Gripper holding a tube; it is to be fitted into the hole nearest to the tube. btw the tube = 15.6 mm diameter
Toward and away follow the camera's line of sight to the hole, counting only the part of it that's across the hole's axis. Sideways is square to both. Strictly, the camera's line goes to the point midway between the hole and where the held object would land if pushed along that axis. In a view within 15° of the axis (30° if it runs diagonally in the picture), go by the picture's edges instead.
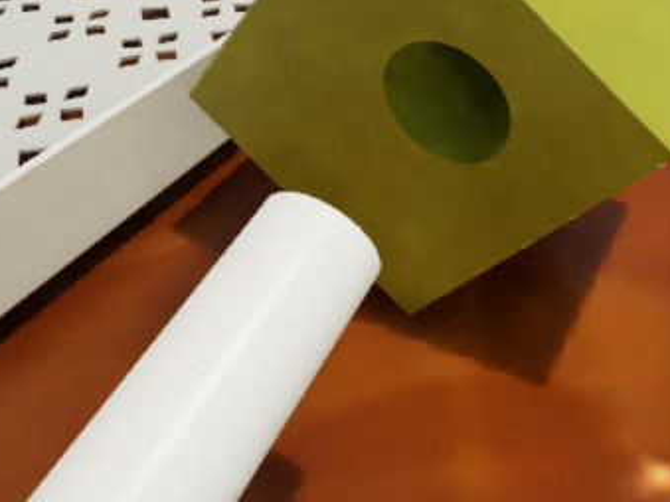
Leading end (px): (323, 236)
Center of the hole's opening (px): (445, 104)
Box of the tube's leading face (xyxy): [267, 190, 381, 279]
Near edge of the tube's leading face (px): (344, 213)
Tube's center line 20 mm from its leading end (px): (213, 392)
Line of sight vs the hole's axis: 46°
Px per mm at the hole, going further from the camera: 4.8
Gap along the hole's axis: 29 mm
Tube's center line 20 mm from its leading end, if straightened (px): (202, 371)
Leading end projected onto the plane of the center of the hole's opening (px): (442, 103)
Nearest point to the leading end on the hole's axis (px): (326, 237)
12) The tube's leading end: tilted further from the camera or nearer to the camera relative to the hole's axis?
Nearer
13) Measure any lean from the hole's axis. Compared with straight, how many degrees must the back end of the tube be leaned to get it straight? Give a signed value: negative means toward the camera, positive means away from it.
-8°
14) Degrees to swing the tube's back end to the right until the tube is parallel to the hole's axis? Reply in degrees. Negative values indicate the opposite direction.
-6
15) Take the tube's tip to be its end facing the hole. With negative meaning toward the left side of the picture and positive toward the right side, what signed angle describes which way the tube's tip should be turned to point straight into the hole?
+6°
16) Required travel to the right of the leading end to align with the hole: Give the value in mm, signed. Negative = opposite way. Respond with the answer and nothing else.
0
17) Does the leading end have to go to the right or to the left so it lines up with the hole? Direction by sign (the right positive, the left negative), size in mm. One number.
0
